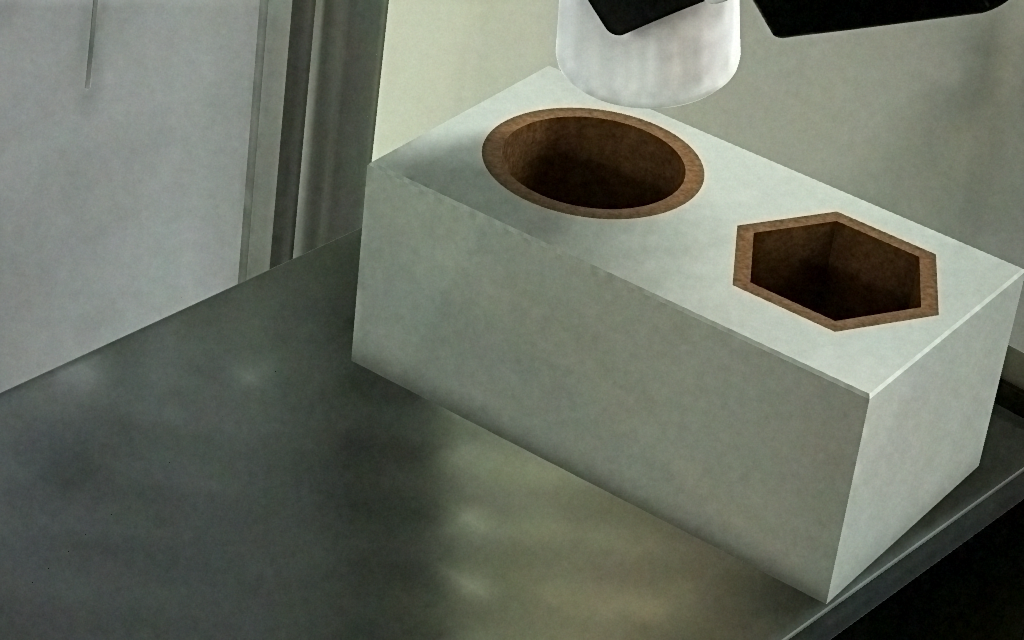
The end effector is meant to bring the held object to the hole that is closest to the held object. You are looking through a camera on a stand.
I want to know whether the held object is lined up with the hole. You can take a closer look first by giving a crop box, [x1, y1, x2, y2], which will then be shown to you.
[390, 0, 910, 520]
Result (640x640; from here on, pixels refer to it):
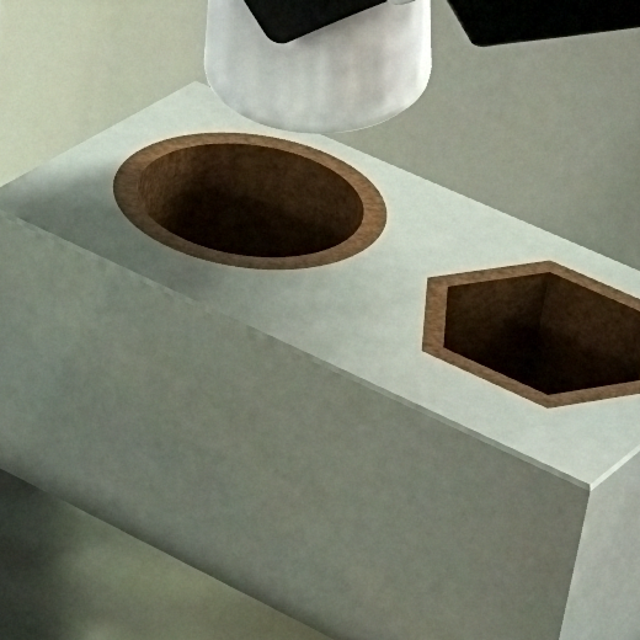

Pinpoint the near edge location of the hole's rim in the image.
(241, 255)

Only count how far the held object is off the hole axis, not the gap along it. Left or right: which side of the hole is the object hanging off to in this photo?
right

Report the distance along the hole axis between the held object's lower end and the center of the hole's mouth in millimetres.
22 mm

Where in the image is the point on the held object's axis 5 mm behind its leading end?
(317, 50)

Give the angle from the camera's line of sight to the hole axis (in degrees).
61°

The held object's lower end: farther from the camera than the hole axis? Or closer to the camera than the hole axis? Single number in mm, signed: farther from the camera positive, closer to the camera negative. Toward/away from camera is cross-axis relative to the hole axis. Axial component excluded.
2

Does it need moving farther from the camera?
No.

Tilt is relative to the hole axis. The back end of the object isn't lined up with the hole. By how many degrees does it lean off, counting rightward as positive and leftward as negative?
-6°

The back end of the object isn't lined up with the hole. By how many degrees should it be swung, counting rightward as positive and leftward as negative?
+6°

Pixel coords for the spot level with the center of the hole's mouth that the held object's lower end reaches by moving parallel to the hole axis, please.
(299, 200)

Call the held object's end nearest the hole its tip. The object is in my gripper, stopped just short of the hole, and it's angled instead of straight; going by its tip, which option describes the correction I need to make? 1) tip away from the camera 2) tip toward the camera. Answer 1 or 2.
2

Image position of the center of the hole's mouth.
(250, 198)

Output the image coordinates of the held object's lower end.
(317, 77)
